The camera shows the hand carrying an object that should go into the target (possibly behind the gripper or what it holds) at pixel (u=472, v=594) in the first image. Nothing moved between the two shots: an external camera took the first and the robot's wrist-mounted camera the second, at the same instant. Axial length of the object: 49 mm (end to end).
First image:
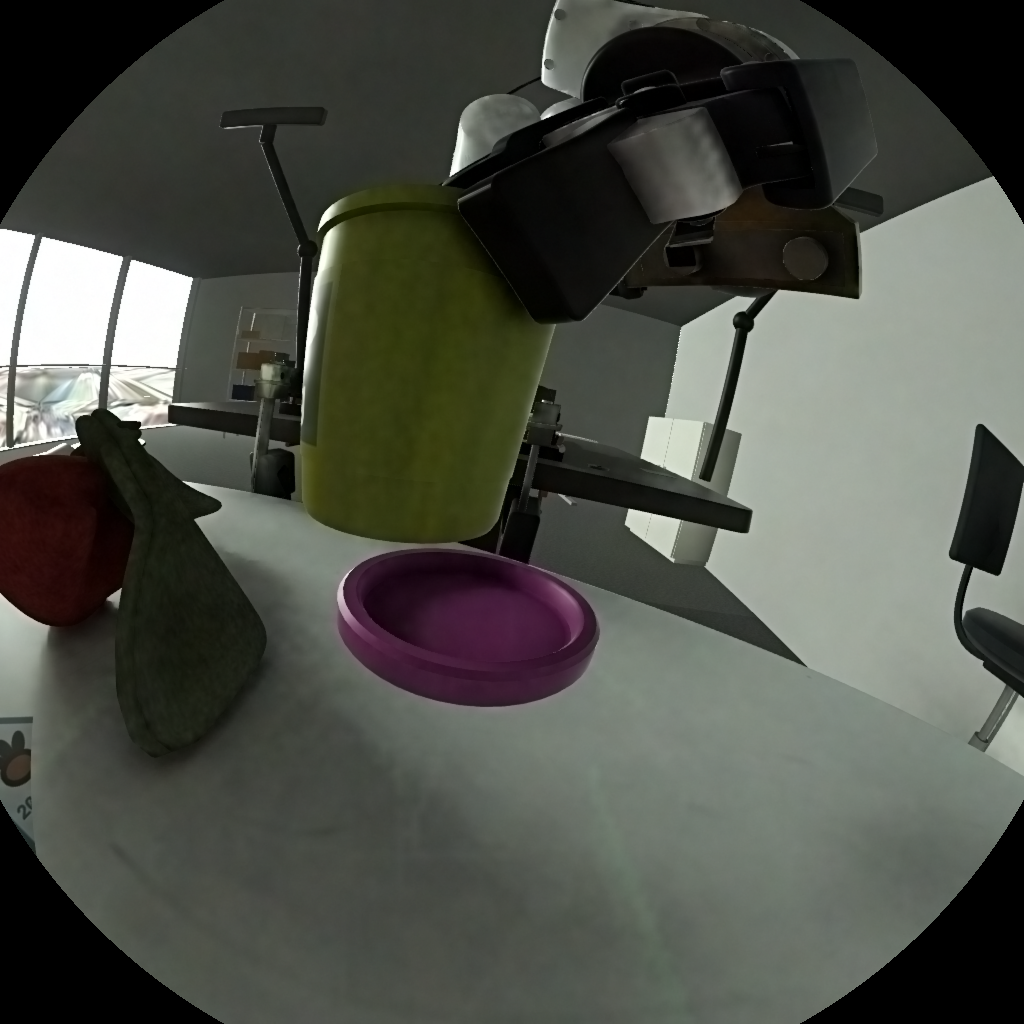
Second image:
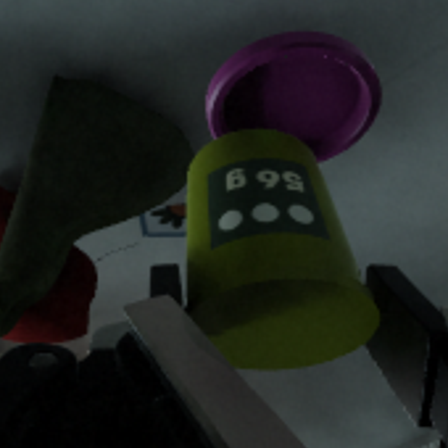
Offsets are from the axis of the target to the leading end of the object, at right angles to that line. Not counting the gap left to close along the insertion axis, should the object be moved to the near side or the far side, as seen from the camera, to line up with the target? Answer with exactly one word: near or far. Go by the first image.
near

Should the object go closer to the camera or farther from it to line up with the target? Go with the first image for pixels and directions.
Closer

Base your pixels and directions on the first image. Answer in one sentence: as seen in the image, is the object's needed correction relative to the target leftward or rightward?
Its needed correction is rightward.

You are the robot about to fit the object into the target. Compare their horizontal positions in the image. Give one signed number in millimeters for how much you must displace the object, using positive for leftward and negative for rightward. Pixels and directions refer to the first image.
-15.7 mm

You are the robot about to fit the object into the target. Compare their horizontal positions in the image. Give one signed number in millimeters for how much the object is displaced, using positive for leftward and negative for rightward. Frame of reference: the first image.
+15.7 mm
